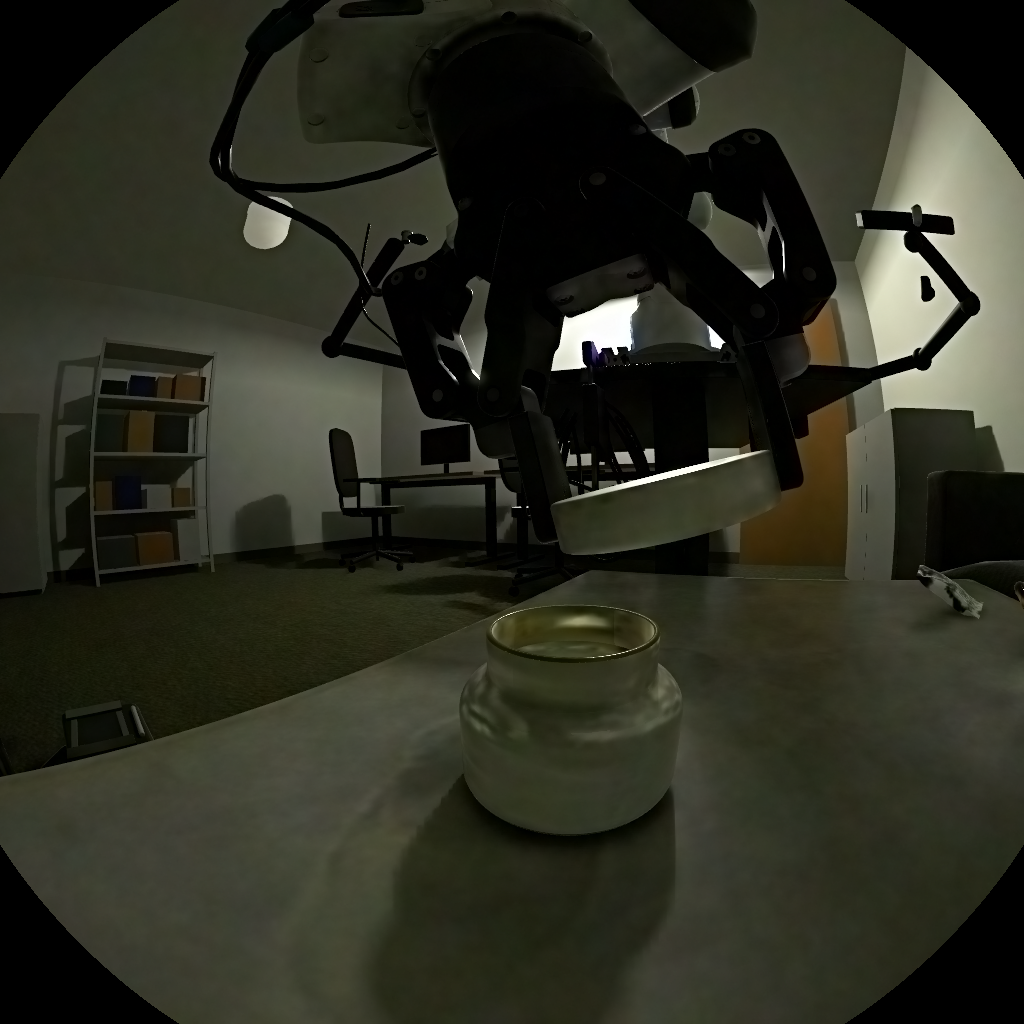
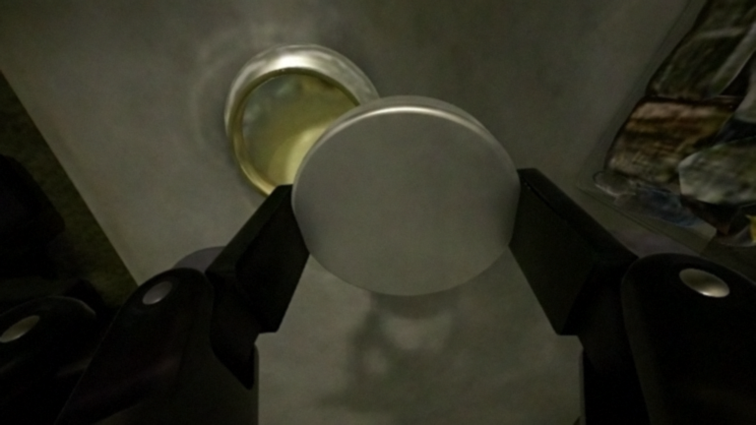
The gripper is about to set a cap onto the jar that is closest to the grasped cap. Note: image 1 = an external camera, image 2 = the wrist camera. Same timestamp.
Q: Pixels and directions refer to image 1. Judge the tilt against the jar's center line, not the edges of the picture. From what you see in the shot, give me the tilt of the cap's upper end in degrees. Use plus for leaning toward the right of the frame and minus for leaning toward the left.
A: -13°
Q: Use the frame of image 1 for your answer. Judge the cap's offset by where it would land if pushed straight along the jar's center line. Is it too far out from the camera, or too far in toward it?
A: Too far in toward the camera, 18.9 mm.
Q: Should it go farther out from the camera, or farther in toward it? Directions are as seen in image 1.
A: Farther out from the camera, 18.9 mm.
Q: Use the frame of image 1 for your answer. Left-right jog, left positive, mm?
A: 29.7 mm
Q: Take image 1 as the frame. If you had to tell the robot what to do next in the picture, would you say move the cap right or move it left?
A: I'd say move it left.
